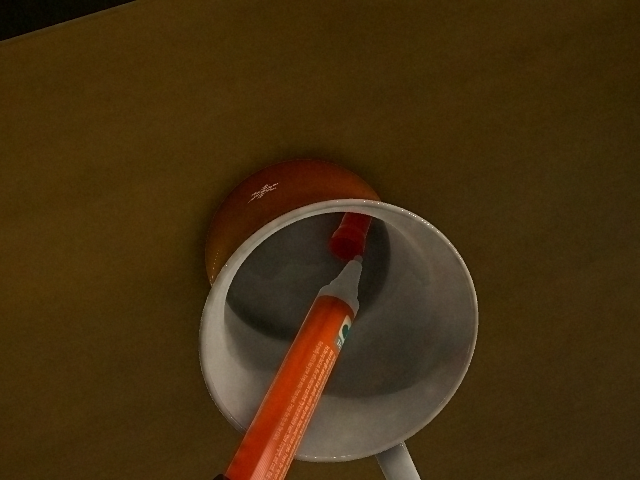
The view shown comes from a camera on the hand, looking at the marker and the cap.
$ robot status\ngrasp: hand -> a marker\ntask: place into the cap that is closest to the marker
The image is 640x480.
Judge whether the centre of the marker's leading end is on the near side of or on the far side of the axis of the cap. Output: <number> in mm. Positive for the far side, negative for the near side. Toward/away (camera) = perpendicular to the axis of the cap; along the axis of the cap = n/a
-2.9

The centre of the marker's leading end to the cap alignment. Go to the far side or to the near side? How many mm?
2.9 mm to the far side

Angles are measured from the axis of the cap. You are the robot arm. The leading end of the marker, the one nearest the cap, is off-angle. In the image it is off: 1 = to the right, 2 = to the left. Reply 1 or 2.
1

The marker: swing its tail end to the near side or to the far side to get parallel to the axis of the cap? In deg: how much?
1° to the far side
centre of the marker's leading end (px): [359, 257]
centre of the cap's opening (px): [345, 248]
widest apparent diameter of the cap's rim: 30 px
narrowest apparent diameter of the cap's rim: 20 px
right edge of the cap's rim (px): [359, 254]
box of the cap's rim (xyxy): [331, 237, 360, 259]
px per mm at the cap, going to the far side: 1.6
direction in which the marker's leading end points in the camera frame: [0.37, -0.64, 0.67]
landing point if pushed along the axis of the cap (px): [361, 249]
